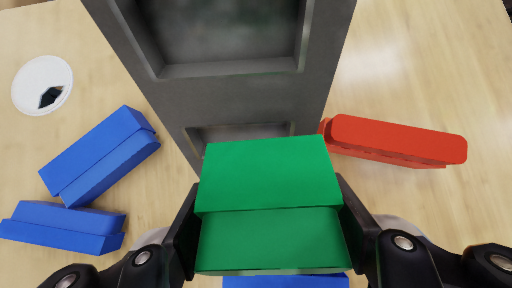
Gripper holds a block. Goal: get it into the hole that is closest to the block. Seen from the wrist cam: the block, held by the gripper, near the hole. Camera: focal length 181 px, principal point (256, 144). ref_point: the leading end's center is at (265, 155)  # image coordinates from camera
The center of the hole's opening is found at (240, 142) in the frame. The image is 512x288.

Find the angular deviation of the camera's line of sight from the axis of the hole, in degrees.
52°
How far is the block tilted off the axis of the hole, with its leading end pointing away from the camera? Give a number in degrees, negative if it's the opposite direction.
1
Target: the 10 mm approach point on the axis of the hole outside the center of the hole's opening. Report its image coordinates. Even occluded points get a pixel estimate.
(239, 154)
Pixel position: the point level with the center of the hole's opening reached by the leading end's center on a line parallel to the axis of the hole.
(263, 133)
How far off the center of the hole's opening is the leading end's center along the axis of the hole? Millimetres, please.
17 mm
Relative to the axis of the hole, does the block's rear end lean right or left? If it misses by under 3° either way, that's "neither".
neither
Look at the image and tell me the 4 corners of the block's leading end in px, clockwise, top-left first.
(206, 143), (322, 133), (314, 165), (220, 171)
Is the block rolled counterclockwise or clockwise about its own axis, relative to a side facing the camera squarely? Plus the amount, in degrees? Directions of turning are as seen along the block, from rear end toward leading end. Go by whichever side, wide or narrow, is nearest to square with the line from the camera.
counterclockwise, 2°
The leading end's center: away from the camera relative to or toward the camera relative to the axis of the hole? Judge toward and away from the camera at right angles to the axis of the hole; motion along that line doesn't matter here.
toward
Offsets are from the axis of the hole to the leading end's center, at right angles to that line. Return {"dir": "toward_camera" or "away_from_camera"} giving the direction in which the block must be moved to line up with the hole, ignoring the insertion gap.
{"dir": "away_from_camera"}
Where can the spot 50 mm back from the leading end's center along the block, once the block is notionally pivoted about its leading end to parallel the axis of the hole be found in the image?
(269, 249)
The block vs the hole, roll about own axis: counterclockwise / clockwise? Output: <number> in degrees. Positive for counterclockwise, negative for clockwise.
3
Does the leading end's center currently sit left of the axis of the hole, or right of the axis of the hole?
right
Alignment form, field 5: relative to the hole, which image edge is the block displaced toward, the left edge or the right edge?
Right edge
